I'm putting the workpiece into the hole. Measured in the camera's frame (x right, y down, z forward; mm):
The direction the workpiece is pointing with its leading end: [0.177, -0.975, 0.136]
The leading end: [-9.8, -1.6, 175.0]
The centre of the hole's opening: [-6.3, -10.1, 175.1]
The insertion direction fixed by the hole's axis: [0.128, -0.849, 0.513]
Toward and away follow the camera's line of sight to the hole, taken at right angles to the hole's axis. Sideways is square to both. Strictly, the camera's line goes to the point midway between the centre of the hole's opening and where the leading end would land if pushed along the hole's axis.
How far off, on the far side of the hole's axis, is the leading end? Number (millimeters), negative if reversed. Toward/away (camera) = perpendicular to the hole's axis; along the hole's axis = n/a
5
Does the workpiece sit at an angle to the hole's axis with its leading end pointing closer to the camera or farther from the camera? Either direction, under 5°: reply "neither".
Closer
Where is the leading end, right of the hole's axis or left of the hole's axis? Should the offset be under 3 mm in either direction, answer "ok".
ok
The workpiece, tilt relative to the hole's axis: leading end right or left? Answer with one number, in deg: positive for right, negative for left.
0
